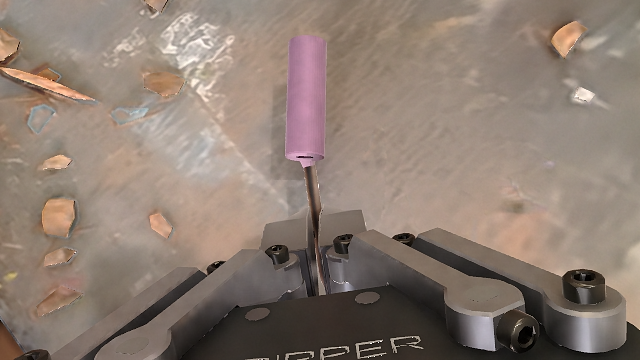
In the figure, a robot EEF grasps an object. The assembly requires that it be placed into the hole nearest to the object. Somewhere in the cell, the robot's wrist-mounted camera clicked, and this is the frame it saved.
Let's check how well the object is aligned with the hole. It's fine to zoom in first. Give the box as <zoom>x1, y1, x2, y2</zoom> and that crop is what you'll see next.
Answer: <zoom>280, 140, 380, 240</zoom>
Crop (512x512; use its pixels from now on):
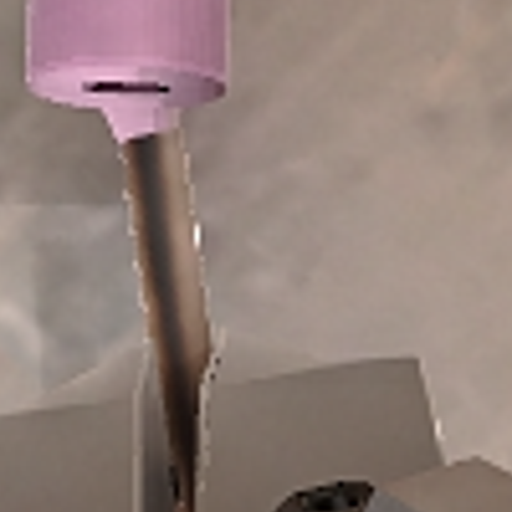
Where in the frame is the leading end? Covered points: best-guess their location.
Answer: (150, 134)
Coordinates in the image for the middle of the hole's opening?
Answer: (127, 88)
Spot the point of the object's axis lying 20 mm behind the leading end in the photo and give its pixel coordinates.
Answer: (194, 411)
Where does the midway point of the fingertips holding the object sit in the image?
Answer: (184, 352)
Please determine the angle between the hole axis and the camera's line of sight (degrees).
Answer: 77°
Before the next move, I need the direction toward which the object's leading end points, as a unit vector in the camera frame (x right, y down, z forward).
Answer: [-0.16, -0.97, 0.20]
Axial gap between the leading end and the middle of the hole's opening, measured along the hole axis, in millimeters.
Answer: 3.3 mm
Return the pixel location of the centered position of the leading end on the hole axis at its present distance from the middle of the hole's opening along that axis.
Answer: (126, 133)
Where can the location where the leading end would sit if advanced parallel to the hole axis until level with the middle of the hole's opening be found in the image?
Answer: (151, 89)
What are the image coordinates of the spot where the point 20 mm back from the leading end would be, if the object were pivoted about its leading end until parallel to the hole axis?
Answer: (144, 416)
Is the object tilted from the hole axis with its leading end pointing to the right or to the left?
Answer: Left
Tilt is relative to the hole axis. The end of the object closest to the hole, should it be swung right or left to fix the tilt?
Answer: It should be swung right.
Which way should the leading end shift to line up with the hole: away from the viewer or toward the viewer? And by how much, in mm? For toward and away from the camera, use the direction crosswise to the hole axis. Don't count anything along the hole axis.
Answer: 0.0 mm
